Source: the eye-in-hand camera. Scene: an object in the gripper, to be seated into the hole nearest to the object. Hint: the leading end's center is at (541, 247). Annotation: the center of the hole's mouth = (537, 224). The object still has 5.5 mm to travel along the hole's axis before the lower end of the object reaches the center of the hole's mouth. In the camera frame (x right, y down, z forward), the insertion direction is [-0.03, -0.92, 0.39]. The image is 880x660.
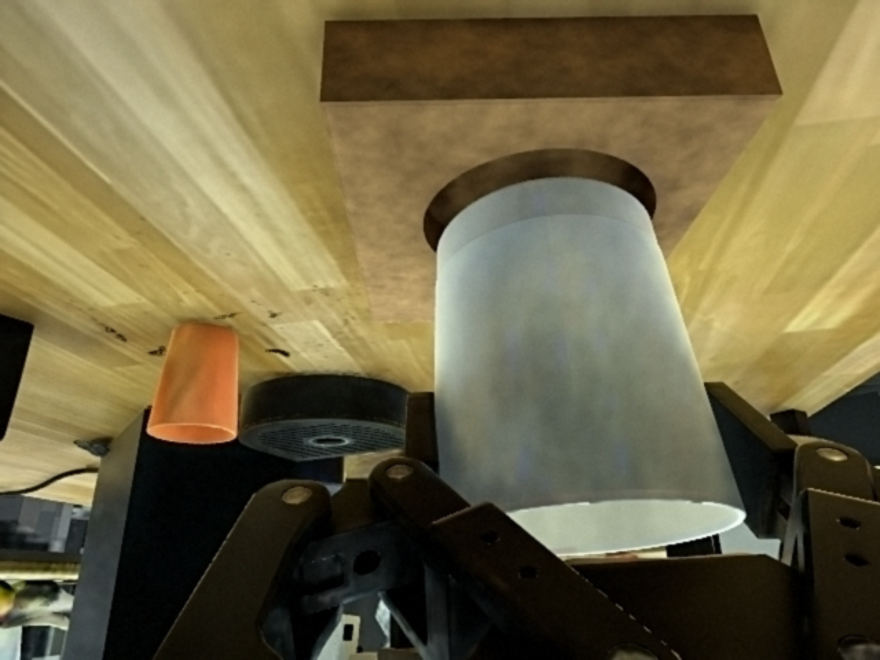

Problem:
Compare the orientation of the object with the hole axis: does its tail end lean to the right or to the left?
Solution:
right
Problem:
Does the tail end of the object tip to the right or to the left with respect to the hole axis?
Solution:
right
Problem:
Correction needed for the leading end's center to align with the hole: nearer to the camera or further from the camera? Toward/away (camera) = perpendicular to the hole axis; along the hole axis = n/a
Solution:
nearer
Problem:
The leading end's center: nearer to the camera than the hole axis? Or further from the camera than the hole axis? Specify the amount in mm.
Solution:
further, 4.4 mm
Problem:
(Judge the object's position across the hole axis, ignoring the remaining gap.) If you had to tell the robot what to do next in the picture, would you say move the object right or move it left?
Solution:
I'd say move it left.
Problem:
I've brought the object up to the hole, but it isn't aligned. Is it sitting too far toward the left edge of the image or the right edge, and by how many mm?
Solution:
The right edge, 0.6 mm
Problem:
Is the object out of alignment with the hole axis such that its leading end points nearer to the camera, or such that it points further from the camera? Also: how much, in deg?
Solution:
further, 5 degrees
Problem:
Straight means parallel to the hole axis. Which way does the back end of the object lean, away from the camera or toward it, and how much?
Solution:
Toward the camera, 5 degrees.
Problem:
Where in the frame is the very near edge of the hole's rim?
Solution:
(529, 150)
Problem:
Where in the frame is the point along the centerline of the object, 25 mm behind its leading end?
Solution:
(551, 319)
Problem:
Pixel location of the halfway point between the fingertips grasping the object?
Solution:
(558, 409)
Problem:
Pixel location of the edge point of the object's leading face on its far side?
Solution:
(547, 299)
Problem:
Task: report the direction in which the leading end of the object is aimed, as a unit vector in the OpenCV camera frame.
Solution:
[-0.04, -0.88, 0.47]
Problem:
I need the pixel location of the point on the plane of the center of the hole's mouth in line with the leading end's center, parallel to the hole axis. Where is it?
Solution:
(539, 231)
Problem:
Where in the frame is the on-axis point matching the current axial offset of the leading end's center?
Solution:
(538, 240)
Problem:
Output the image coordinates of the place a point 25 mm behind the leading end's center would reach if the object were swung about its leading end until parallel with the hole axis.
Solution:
(549, 322)
